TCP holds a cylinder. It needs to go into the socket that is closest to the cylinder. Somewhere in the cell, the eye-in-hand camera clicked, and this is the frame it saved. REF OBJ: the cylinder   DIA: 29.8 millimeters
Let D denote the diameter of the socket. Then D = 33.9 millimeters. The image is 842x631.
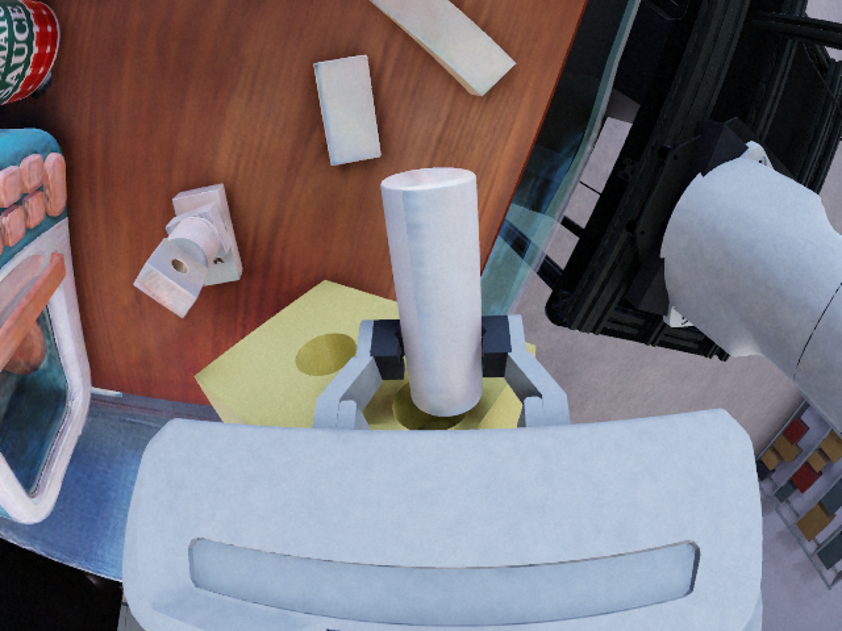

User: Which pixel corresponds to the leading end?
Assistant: x=446, y=391

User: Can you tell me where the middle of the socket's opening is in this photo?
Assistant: x=431, y=402

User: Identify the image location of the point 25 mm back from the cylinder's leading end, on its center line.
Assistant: x=442, y=343

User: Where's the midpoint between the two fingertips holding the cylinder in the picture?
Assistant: x=441, y=323

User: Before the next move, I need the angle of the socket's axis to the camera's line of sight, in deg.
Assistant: 42

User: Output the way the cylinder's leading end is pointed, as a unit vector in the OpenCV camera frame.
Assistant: [0.10, 0.85, 0.52]

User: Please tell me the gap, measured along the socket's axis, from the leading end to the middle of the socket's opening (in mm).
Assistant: 6.3

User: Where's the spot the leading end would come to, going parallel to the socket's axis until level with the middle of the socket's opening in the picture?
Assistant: x=448, y=401

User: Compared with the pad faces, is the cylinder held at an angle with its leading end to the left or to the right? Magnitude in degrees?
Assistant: 1 degree right

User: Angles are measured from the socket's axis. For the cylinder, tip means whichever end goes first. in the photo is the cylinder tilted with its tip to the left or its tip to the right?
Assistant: left

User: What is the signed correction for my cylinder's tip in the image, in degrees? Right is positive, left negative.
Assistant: 2°

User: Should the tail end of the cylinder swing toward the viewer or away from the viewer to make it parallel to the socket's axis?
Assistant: toward

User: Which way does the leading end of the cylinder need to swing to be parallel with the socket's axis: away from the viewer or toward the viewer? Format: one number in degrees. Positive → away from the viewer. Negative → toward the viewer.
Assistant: 4
